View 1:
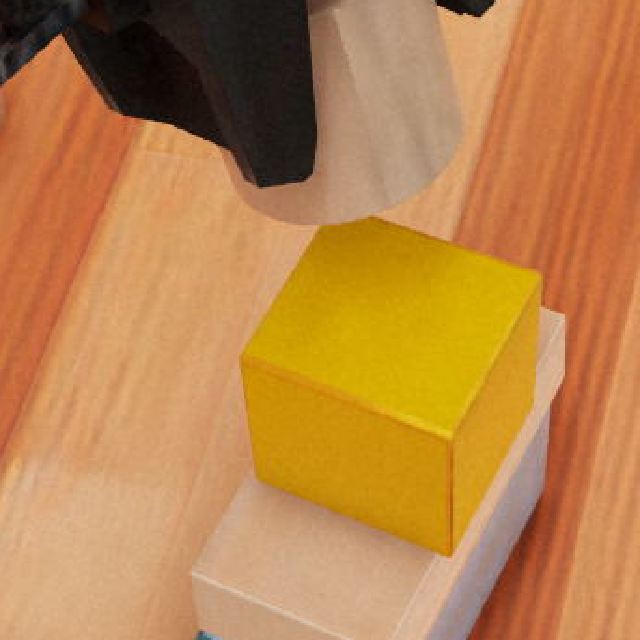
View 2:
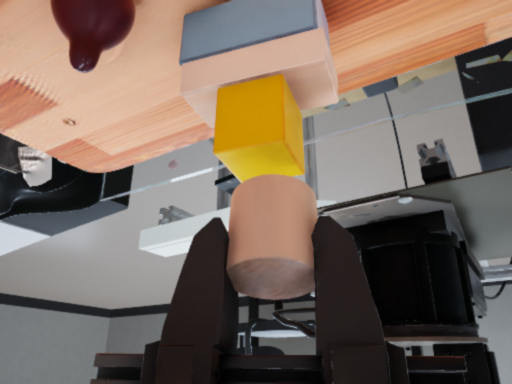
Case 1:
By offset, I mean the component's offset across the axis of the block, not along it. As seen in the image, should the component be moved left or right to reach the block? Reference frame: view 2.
Left
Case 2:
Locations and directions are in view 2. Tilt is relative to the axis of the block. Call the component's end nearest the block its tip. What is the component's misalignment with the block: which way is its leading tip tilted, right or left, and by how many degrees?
Right, 2 degrees
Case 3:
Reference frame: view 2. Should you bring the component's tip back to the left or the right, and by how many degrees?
The left, 2°
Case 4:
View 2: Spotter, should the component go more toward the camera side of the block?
No
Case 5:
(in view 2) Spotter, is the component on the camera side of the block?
Yes
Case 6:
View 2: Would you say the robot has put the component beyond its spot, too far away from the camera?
No
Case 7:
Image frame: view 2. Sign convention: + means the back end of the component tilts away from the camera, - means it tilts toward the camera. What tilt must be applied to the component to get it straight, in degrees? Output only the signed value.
+14
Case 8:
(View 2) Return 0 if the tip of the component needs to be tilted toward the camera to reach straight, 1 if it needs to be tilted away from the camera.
0
